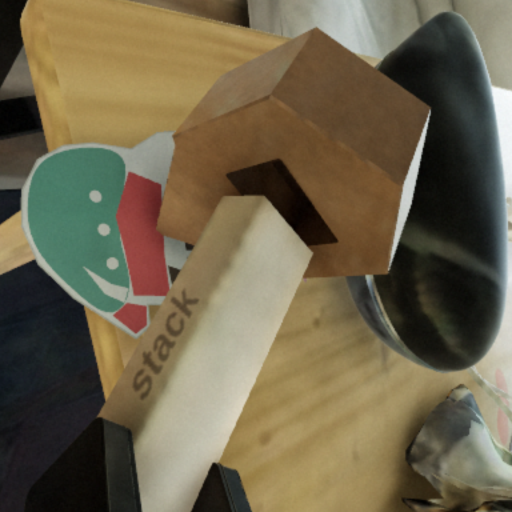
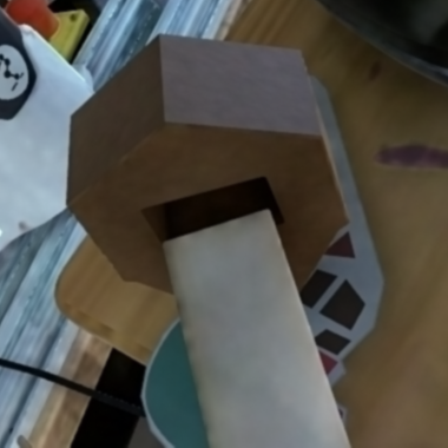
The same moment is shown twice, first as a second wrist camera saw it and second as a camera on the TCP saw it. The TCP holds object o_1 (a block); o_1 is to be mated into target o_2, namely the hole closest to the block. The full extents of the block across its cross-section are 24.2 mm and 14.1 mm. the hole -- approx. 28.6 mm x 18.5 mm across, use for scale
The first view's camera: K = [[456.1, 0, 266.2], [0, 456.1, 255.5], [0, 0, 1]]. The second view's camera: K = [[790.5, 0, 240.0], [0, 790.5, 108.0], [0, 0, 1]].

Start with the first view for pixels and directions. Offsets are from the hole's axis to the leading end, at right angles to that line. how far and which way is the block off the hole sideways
0.9 mm left
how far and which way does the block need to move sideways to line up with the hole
0.9 mm right
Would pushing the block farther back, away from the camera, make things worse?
Yes
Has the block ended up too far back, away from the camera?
Yes
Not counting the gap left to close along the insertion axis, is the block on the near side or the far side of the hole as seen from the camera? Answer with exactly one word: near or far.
far
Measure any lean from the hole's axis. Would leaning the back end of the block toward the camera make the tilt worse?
No
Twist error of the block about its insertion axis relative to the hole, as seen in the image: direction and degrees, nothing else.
clockwise 6°
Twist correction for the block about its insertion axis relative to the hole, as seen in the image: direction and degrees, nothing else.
counterclockwise 6°
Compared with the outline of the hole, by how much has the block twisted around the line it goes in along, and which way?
Clockwise, 6°.
